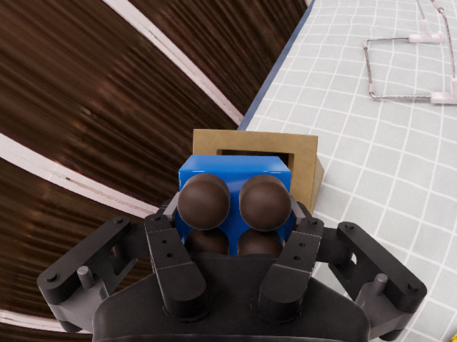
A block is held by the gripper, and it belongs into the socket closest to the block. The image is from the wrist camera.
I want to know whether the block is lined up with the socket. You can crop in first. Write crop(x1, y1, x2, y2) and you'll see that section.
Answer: crop(160, 130, 330, 300)
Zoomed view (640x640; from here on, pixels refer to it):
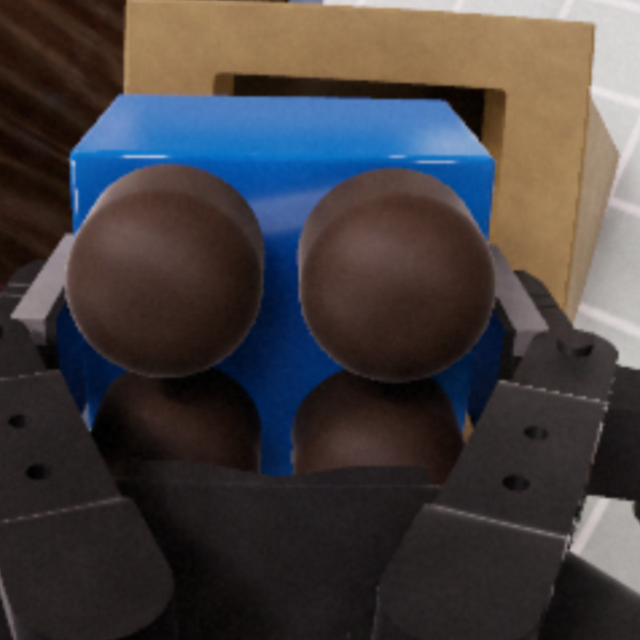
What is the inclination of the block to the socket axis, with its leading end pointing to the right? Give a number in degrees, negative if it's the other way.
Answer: -5
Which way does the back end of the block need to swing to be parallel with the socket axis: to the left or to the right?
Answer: left
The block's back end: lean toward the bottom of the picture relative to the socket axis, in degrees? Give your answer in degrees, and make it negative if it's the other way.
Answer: +6
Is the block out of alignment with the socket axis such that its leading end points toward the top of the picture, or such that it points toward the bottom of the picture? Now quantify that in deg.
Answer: up, 6°
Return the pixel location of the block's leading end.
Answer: (279, 252)
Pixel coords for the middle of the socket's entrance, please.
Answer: (351, 223)
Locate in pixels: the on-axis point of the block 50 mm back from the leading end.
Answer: (278, 387)
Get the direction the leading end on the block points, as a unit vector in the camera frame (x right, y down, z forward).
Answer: [0.03, -0.28, 0.96]
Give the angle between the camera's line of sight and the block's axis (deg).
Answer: 23°
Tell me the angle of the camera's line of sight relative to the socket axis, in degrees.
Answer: 14°
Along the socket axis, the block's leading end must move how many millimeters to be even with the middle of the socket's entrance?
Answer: Can't tell exactly from nearly end-on: probably 8 to 28 mm. A look from the side would help.
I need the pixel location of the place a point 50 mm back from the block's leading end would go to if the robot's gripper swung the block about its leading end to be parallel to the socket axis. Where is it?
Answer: (246, 351)
